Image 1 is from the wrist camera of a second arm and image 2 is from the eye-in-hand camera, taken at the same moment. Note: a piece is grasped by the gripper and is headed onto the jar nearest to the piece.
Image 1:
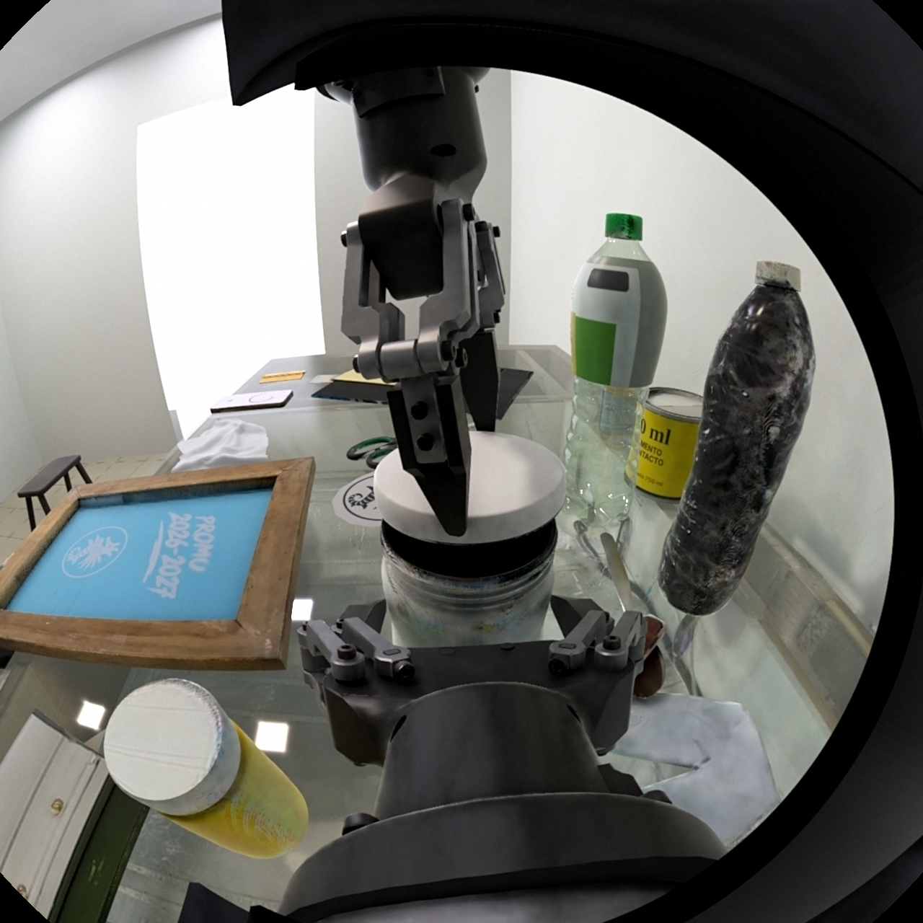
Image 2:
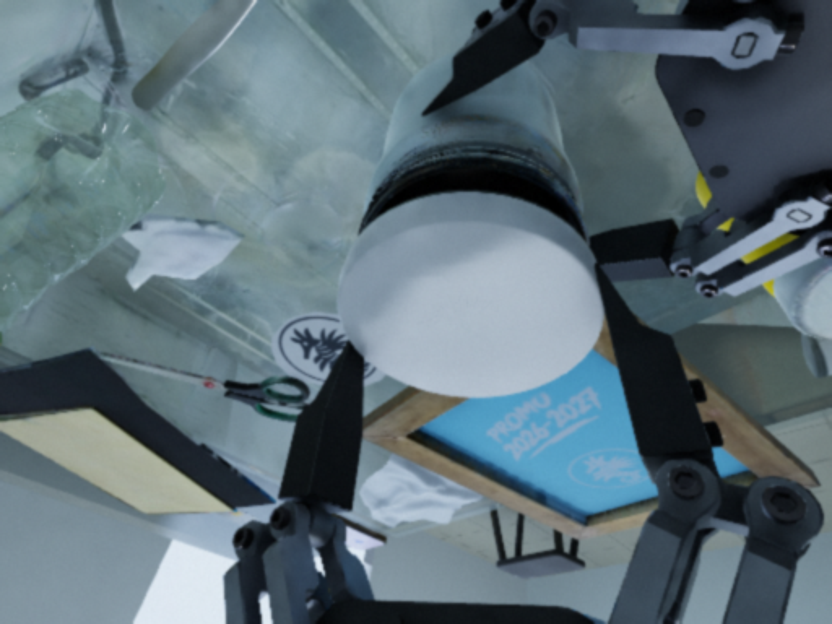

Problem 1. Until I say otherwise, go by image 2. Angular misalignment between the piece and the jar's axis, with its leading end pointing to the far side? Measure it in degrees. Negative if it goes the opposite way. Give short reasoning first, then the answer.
If it were straight, the piece would be seen about 42° from end-on
It's seen about 45° from end-on
Its back end leans 45 - 42 = 3° to the far side, so its leading end points to the near side
Answer: -3

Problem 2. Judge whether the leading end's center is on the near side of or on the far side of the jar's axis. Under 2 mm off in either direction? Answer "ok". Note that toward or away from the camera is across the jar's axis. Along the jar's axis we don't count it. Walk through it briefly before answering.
Image 2: leading end at [466, 301], jar at [468, 272]
Image 1: leading end at [470, 489], jar at [468, 518]
Let g be the gap along the axis, d the offset away from image 2's camera, and s the offset to the right in image 2
s ≈ -0.7 mm
In image 2 it looks 9.9 mm out along the axis: 0.62 g + 0.78 d = 9.9
In image 1 it looks 0.4 mm across the axis (right is positive): -0.82 d - 0.57 s = 0.4
Solving: g = 16.0 mm, d = 0.0 mm
Answer: ok
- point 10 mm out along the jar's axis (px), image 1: [468, 501]
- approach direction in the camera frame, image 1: [0.00, 0.88, 0.47]
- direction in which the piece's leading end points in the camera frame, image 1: [0.03, 0.90, 0.43]
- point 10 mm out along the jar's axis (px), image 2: [468, 289]
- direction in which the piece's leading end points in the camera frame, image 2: [0.12, -0.73, 0.68]
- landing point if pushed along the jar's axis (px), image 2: [467, 272]
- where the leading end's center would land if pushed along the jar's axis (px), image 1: [469, 517]

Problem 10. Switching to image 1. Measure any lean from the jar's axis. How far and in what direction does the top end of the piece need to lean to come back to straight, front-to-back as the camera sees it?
3° toward the camera

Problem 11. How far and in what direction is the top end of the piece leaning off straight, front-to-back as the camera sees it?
3° away from the camera
